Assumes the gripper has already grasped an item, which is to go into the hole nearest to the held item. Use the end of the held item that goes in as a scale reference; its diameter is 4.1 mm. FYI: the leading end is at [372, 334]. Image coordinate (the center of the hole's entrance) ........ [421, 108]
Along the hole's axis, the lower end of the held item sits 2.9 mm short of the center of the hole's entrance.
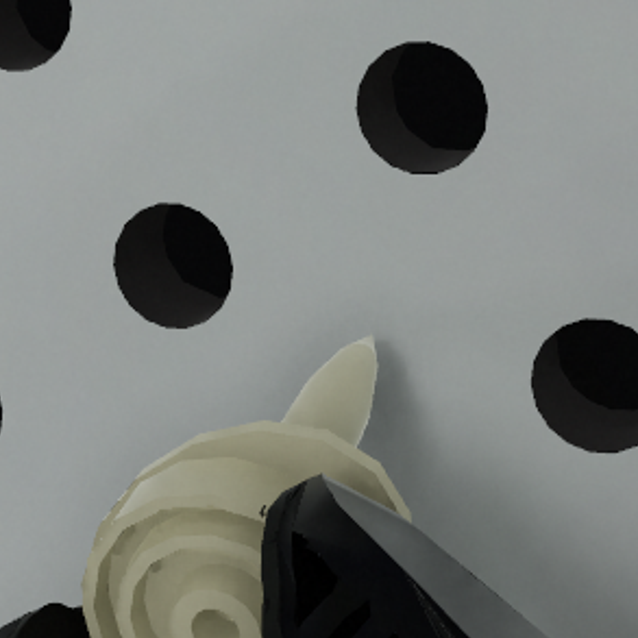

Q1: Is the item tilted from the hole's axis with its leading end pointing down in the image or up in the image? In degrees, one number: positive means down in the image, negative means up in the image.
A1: -11.2
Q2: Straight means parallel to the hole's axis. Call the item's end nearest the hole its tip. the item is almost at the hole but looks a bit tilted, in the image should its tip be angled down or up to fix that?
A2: its tip should be angled down.
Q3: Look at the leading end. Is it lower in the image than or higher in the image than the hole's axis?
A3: Lower
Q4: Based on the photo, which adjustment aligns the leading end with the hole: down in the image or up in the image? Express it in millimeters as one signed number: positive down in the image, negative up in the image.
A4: -17.0
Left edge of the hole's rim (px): [355, 105]
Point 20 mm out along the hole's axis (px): [349, 151]
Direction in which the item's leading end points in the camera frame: [0.30, -0.27, 0.92]
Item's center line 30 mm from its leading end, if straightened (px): [244, 458]
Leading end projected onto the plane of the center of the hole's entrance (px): [382, 324]
